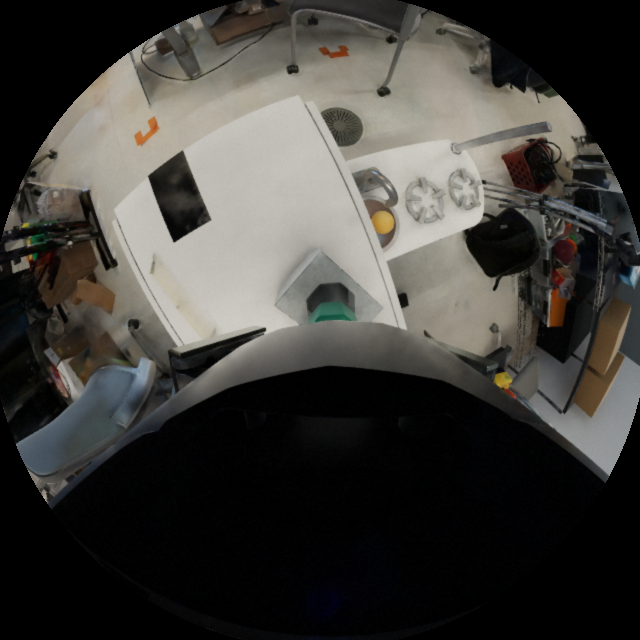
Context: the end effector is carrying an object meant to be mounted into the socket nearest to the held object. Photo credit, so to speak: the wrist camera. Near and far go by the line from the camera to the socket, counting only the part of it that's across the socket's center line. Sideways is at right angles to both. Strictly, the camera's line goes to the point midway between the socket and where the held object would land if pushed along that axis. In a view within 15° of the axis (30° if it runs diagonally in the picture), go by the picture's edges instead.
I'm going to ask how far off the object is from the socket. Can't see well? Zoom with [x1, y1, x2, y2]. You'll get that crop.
[260, 240, 410, 390]
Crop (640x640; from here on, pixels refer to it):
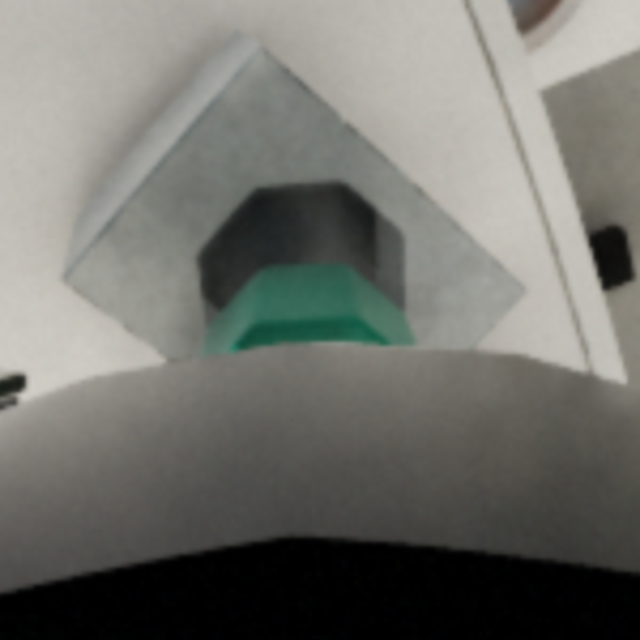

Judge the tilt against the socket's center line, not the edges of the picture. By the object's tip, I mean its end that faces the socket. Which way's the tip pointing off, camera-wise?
Away from the camera.

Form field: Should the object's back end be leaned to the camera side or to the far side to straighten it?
The back end should be leaned 9° to the far side.

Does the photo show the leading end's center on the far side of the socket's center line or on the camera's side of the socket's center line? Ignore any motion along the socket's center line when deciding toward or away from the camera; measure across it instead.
Far side

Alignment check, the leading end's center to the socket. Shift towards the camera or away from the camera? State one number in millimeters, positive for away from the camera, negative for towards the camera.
-12.8

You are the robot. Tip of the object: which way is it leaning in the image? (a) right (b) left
a

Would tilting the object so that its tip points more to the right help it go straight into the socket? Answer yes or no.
no
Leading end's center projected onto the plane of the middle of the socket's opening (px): (304, 349)
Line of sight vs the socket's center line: 21 deg
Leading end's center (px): (308, 360)
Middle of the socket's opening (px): (304, 285)
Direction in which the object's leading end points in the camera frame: [0.04, -0.29, 0.96]
